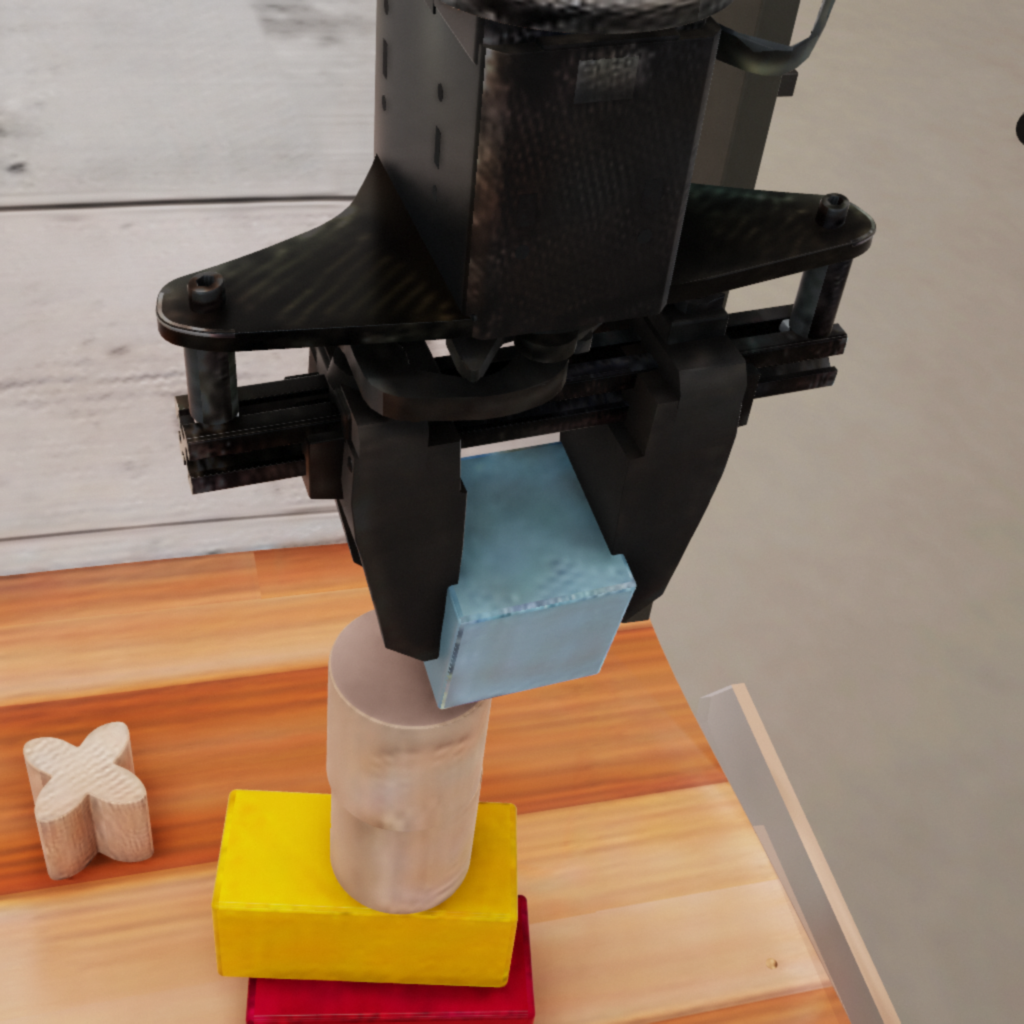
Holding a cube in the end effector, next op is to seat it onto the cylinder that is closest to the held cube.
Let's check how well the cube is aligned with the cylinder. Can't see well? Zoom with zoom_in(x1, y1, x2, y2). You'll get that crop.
zoom_in(240, 400, 760, 920)
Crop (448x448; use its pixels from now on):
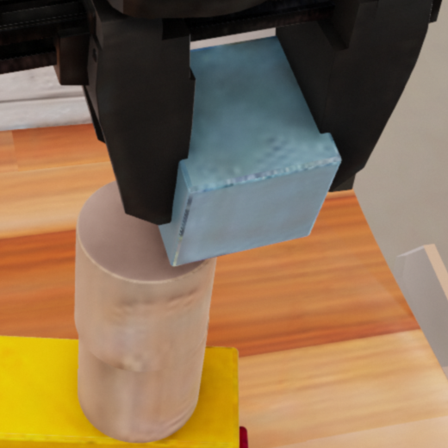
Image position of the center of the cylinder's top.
(148, 225)
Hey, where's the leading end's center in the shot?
(219, 188)
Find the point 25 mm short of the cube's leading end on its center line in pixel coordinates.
(237, 117)
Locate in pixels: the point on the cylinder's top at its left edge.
(76, 218)
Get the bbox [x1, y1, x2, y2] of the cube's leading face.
[129, 116, 310, 268]
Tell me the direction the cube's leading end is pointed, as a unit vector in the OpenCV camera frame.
[-0.15, 0.59, 0.80]
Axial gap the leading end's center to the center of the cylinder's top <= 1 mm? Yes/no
No
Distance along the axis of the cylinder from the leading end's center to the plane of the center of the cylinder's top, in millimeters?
8.0 mm
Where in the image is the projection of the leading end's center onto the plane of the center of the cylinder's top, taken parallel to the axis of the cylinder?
(215, 215)
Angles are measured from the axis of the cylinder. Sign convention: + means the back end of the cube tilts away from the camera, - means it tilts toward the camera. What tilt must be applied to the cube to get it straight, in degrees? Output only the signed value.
+11
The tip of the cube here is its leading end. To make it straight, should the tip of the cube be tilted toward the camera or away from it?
The tip should be tilted 11° toward the camera.
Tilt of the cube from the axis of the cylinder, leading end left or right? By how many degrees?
Left, 3 degrees
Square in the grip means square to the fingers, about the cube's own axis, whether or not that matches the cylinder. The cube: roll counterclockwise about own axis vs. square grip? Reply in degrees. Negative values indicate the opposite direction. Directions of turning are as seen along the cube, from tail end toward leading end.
-1
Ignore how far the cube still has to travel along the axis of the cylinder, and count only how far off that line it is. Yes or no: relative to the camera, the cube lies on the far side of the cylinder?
Yes
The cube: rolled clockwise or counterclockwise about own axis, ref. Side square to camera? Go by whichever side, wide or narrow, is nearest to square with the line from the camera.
Counterclockwise
